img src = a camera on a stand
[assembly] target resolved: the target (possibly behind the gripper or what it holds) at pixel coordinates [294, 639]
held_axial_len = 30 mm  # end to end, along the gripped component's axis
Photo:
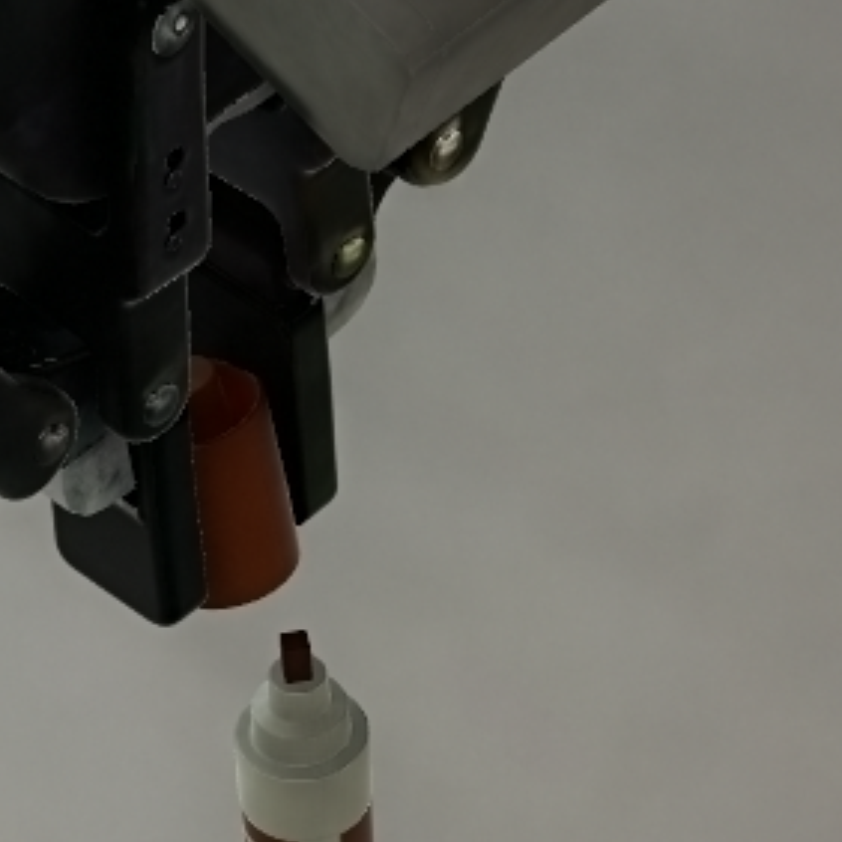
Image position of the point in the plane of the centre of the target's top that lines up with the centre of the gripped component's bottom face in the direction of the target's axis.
(236, 623)
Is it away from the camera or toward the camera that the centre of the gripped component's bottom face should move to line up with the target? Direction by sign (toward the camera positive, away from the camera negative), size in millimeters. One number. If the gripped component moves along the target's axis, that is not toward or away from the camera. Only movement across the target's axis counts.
3.7
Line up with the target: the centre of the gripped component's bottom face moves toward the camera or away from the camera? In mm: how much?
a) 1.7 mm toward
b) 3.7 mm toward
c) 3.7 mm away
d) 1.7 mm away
b
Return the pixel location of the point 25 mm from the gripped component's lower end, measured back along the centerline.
(188, 409)
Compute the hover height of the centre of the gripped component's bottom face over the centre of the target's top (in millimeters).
10.5 mm
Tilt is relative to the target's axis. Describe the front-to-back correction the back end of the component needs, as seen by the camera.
Leaning toward the camera
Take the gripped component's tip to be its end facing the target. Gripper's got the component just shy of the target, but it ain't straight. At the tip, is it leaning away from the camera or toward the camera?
Toward
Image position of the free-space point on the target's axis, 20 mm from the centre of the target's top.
(287, 528)
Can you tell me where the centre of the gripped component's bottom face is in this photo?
(231, 566)
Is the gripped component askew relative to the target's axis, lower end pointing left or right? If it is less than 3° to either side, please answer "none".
Right
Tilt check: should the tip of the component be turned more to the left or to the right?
left
